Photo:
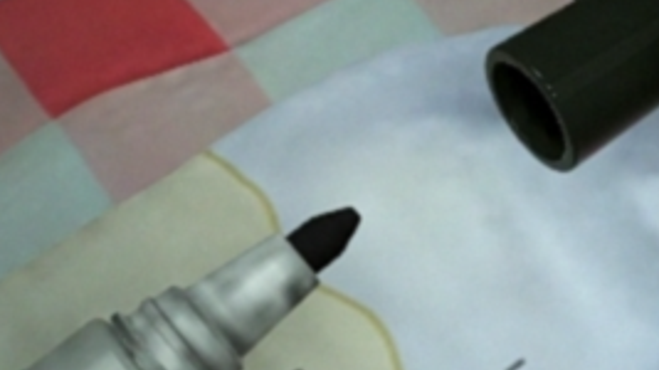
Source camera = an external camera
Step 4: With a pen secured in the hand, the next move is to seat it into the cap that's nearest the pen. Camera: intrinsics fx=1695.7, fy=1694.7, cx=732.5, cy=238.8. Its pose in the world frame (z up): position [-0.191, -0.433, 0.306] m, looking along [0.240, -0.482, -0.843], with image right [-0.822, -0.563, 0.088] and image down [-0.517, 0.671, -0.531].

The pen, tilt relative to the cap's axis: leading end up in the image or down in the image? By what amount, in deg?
up, 5.2°
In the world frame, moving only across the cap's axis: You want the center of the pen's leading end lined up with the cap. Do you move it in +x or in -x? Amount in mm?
0 mm
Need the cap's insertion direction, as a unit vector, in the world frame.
[-0.22, -0.97, 0.00]
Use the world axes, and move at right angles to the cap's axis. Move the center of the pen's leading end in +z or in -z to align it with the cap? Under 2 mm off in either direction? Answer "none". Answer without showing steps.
none
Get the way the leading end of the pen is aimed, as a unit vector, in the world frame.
[-0.23, -0.95, 0.20]
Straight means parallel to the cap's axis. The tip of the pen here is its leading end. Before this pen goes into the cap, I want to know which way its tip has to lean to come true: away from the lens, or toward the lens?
Away from the lens
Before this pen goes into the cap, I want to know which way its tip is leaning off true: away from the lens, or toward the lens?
Toward the lens
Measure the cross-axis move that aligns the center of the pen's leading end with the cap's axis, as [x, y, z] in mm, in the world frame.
[-0.1, 0.0, -1.6]
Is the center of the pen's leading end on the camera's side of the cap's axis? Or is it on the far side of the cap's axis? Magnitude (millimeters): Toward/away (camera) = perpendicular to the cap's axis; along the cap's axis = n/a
camera's side, 1 mm
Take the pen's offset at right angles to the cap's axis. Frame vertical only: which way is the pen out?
Toward the top
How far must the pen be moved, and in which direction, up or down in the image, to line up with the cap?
1 mm down
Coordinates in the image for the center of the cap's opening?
(528, 111)
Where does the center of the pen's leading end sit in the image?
(356, 212)
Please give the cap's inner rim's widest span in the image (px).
114 px
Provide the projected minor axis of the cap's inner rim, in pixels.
41 px
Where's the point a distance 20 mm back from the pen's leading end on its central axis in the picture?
(202, 332)
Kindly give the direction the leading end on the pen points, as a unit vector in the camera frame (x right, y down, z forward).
[0.74, -0.63, 0.24]
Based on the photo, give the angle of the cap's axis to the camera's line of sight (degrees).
68.7°
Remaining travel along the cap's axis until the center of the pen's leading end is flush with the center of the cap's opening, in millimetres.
23 mm
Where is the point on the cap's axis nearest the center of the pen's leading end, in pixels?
(359, 221)
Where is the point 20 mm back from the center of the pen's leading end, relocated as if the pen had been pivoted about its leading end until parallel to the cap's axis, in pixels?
(193, 317)
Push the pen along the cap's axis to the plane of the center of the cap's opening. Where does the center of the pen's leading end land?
(527, 102)
